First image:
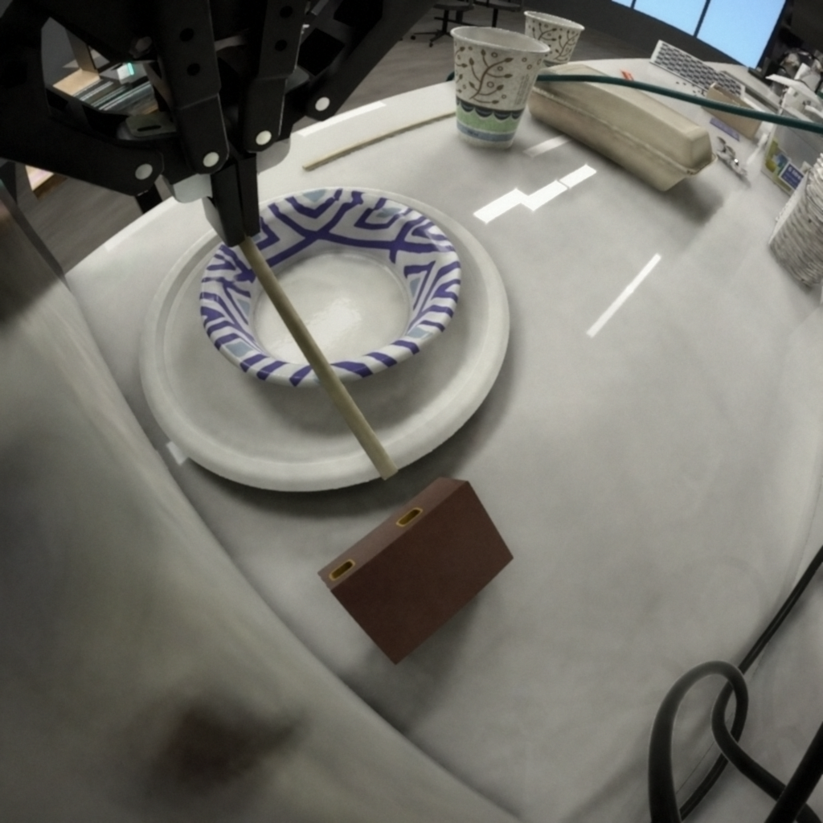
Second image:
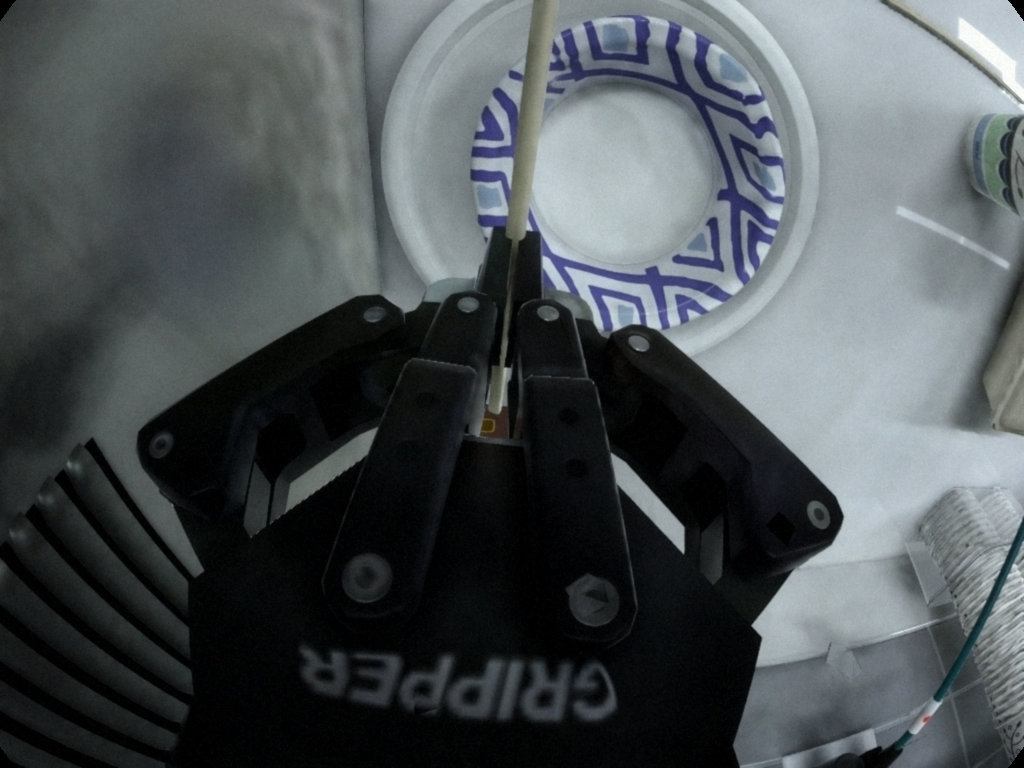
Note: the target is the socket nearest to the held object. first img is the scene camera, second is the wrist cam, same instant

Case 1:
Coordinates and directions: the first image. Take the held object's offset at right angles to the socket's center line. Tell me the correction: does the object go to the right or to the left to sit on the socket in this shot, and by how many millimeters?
To the left, 2.8 millimeters
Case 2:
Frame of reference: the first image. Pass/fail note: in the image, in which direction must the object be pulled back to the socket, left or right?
Left
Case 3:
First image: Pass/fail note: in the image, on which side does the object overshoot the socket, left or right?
Right
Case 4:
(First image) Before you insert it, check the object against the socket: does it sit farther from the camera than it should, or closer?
Farther
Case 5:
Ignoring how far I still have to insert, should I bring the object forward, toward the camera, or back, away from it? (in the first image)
I should bring it forward.
